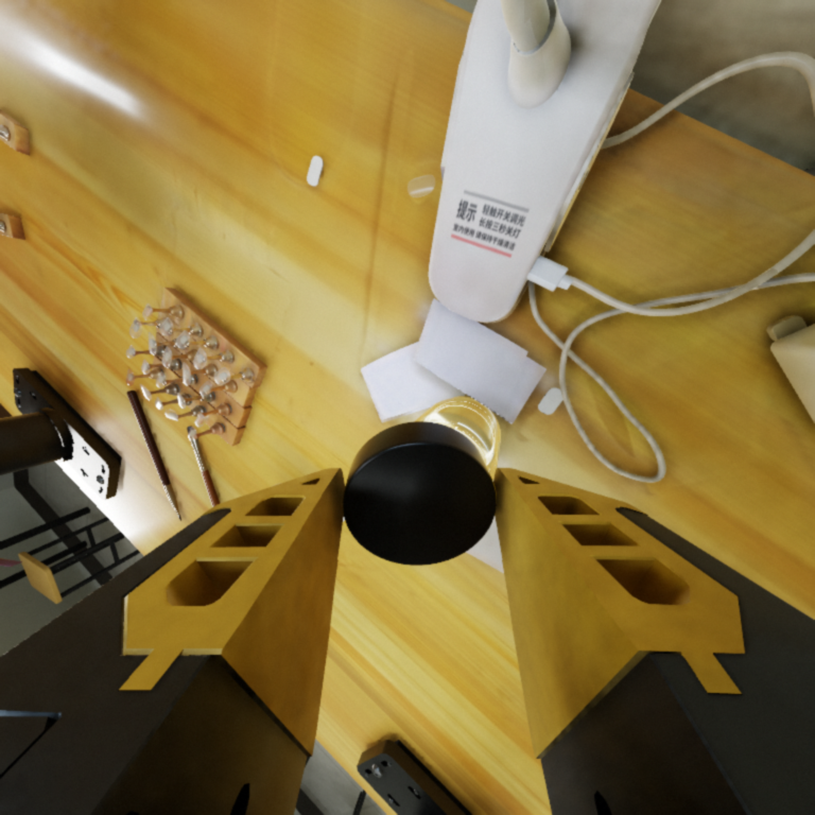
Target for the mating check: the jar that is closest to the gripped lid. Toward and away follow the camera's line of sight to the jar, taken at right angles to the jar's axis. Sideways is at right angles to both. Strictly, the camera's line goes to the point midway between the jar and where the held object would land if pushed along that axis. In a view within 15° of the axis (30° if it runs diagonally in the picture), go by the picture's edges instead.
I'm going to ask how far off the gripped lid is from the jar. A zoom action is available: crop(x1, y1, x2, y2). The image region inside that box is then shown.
crop(220, 250, 540, 570)
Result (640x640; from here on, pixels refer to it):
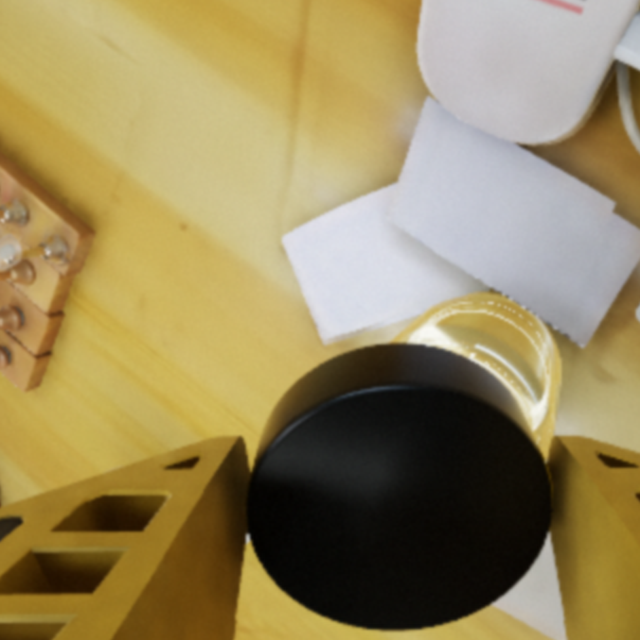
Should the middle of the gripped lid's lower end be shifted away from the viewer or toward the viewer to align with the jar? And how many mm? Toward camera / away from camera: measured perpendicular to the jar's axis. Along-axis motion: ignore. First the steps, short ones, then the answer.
Leading end at [395, 466], jar at [436, 444]
Gap along the axis ≈ 27.7 mm
Pushed straight on, it lands at [435, 405]
Its miss has a component of 31.9 px toward the viewer
Scale that way ≈ 3.88 px/mm
Offset = 31.9 / 3.88 = 8.2 mm
=> away, 8.2 mm
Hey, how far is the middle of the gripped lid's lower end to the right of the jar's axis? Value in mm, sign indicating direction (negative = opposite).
-4.7
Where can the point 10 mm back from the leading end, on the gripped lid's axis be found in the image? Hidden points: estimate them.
[399, 506]
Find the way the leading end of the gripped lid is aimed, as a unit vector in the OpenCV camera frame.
[-0.02, -0.40, 0.92]
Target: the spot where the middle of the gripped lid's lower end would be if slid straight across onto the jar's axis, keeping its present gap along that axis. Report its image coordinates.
[398, 512]
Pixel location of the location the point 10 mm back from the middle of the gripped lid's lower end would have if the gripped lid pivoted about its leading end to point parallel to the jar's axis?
[375, 496]
